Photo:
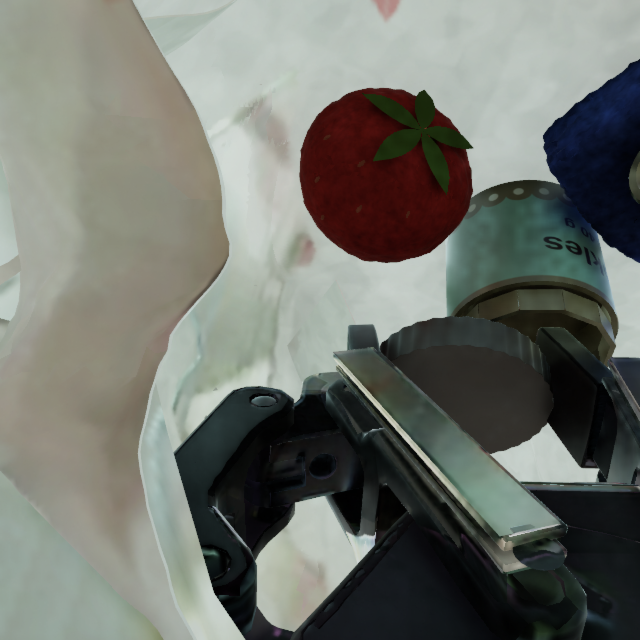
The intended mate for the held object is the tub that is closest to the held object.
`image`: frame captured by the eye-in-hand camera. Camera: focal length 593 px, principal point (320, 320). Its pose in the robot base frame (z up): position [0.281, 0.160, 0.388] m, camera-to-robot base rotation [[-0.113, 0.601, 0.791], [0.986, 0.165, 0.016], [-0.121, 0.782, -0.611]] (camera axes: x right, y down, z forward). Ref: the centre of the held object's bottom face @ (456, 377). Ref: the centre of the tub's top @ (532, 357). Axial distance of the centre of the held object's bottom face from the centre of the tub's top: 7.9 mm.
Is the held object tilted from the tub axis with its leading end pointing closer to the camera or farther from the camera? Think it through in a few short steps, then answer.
Leading end at (456, 377)
10 mm back along its center line: (456, 407)
If it were straight, that would be at (457, 409)
The difference has a component of 2.2 px closer to the camera
At about 1.94 px/mm, that's 2.2 / 1.94 = 1.1 mm
Its back end leans asin(1.1 / 10) = 6° that way, so its leading end points farther from the camera
Answer: Farther

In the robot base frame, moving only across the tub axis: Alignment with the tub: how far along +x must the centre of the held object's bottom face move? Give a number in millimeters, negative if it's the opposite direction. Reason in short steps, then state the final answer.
Move right ≈ 20.6 mm, along [-0.37, 0.93, 0.00]
Move farther from the camera ≈ 3.4 mm, along [0.93, 0.37, 0.00]
x: 20.6 × -0.37 + 3.4 × 0.93 = -4.5 mm
Answer: -4.5

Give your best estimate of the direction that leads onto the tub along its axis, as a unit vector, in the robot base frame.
[0.00, 0.00, -1.00]

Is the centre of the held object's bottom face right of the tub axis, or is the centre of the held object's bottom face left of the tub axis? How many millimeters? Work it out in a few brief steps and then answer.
Leading end at (456, 377), tub at (532, 357)
Gap along the axis ≈ 7.9 mm
Pushed straight on, it lands at (456, 354)
Its miss has a component of 75.5 px left
Scale that way ≈ 3.68 px/mm
Offset = 75.5 / 3.68 = 20.5 mm
Answer: Left, 20.5 mm

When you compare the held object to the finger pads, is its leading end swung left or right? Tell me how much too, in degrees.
Right, 9°

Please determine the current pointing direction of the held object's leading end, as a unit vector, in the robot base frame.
[0.10, 0.05, -0.99]

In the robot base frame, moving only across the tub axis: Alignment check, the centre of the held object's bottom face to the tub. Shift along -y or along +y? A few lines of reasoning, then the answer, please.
Move right ≈ 20.6 mm, along [-0.37, 0.93, 0.00]
Move farther from the camera ≈ 3.4 mm, along [0.93, 0.37, 0.00]
y: 20.6 × 0.93 + 3.4 × 0.37 = 20.4 mm
Answer: +y

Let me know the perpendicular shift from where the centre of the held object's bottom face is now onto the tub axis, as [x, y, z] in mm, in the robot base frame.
[-4.4, 20.4, 0.0]

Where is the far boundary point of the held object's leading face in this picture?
(463, 428)

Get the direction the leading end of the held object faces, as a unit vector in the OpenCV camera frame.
[0.16, -0.71, 0.69]
